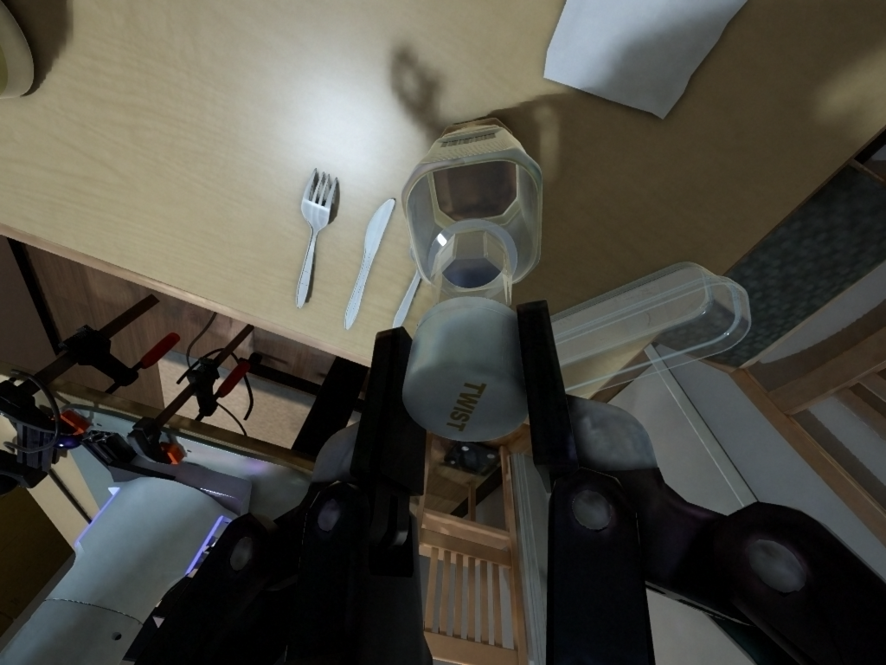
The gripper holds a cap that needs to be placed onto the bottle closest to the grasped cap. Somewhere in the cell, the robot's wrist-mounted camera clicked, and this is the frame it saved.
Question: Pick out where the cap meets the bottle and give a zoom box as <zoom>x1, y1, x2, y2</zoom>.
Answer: <zoom>360, 230, 580, 450</zoom>
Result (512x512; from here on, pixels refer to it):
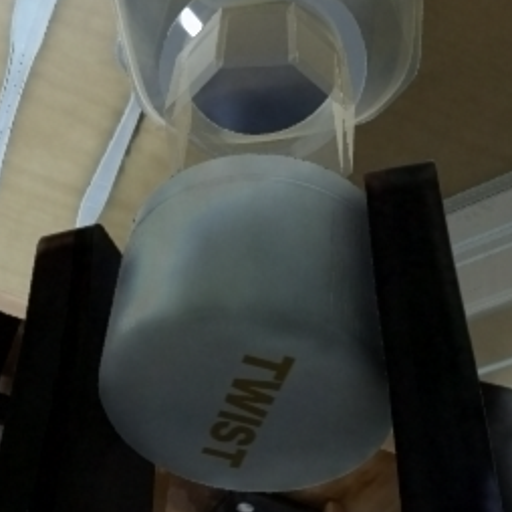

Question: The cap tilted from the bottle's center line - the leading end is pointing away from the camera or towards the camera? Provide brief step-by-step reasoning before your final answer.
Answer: Leading end at [257, 265]
20 mm back along its center line: [243, 400]
If it were straight, that would be at [254, 393]
The difference has a component of 7.7 px away from the camera
At about 6.85 px/mm, that's 7.7 / 6.85 = 1.1 mm
Its tail end leans asin(1.1 / 20) = 3° that way, so its leading end points towards the camera
=> Towards

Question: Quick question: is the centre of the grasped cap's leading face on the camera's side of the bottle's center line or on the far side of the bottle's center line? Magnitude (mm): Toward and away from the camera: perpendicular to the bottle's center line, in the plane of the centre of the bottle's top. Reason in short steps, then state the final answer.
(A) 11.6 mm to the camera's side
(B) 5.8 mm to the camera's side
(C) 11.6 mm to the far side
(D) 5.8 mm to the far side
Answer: Leading end at [257, 265], bottle at [259, 143]
Gap along the axis ≈ 18.7 mm
Pushed straight on, it lands at [259, 180]
Its miss has a component of 36.4 px away from the camera
Scale that way ≈ 6.32 px/mm
Offset = 36.4 / 6.32 = 5.8 mm
=> D

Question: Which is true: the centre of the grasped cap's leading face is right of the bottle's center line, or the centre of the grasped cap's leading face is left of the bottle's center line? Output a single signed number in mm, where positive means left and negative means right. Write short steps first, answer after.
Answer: Leading end at [257, 265], bottle at [259, 143]
Gap along the axis ≈ 18.7 mm
Pushed straight on, it lands at [259, 180]
Its miss has a component of 1.1 px right
Scale that way ≈ 7.38 px/mm
Offset = 1.1 / 7.38 = 0.1 mm
=> -0.1
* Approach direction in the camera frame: [0.08, -0.60, 0.80]
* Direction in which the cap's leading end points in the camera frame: [0.13, -0.64, 0.75]
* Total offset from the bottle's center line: 5.8 mm
